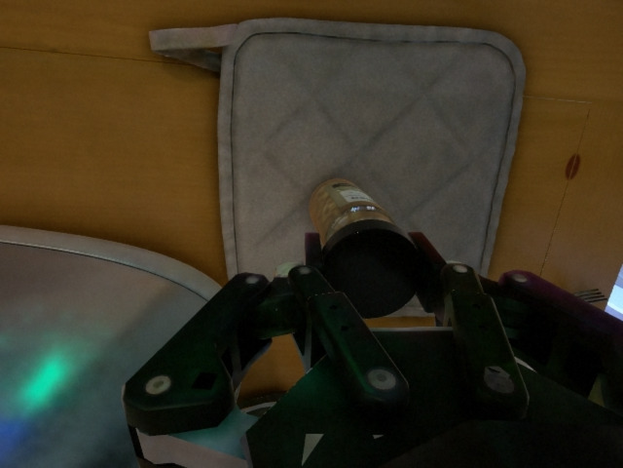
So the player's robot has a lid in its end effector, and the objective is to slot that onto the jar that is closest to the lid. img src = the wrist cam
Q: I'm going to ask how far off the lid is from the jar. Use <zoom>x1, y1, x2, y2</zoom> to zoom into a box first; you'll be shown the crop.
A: <zoom>240, 160, 420, 340</zoom>
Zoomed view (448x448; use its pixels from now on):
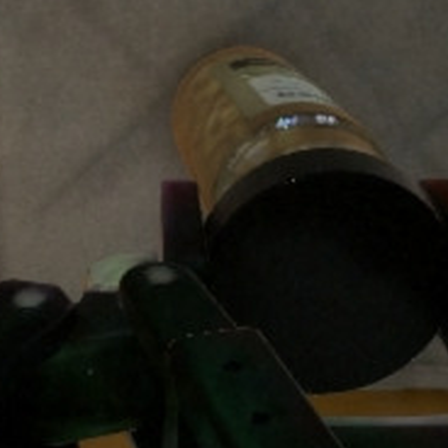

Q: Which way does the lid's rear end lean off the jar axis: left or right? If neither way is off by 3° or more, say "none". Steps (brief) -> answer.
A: Leading end at (317, 260)
10 mm back along its center line: (327, 288)
If it were straight, that would be at (334, 285)
The difference has a component of 6.3 px left
At about 5.83 px/mm, that's 6.3 / 5.83 = 1.1 mm
Its rear end leans asin(1.1 / 10) = 6° that way, so its leading end points right
So: Left

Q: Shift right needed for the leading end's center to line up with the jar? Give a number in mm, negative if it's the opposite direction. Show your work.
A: Leading end at (317, 260), jar at (321, 227)
Gap along the axis ≈ 17.3 mm
Pushed straight on, it lands at (293, 223)
Its miss has a component of 28.6 px left
Scale that way ≈ 4.98 px/mm
Offset = 28.6 / 4.98 = 5.7 mm
So: 5.7

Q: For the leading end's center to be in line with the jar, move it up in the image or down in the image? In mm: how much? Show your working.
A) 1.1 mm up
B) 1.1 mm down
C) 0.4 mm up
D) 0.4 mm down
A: Leading end at (317, 260), jar at (321, 227)
Gap along the axis ≈ 17.3 mm
Pushed straight on, it lands at (293, 223)
Its miss has a component of 5.1 px up in the image
Scale that way ≈ 4.71 px/mm
Offset = 5.1 / 4.71 = 1.1 mm
So: B

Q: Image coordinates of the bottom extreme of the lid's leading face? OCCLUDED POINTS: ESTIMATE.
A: (310, 362)

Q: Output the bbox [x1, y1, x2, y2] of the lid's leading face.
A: [195, 146, 439, 362]

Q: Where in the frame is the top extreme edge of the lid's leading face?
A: (326, 146)

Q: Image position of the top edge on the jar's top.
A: (326, 139)

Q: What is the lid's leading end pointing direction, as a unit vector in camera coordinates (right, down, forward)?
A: [-0.02, -0.39, 0.92]

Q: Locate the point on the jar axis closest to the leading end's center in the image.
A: (348, 264)
